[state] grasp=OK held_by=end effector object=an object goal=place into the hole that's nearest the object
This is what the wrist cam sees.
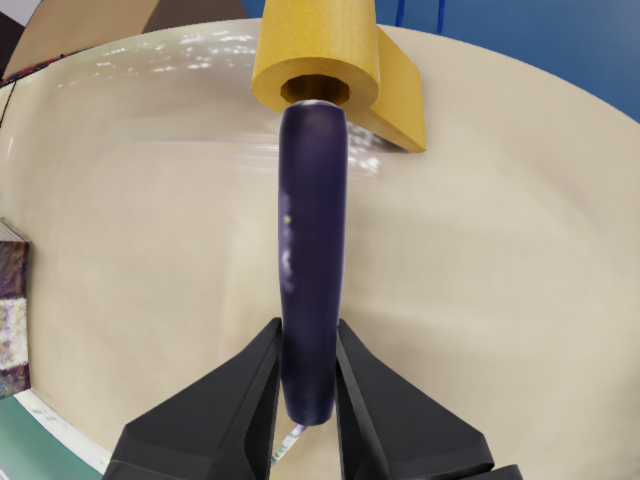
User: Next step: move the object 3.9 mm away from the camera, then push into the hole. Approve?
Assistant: Not yet. Tilt the object's back end 13.4° toward the camera, pivoting on its leading end. Then make that move, and guide it straight in.

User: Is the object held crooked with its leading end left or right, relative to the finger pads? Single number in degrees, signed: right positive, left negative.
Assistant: 0.2

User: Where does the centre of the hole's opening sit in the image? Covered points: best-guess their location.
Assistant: [315, 93]

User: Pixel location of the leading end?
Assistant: [314, 104]

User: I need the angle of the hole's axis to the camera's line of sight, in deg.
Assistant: 60.3°

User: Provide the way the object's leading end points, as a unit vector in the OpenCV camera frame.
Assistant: [0.03, -0.98, -0.21]

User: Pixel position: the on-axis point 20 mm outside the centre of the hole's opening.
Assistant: [313, 146]

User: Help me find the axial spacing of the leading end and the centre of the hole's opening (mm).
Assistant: 6.6 mm

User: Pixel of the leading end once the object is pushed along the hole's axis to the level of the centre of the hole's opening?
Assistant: [315, 87]
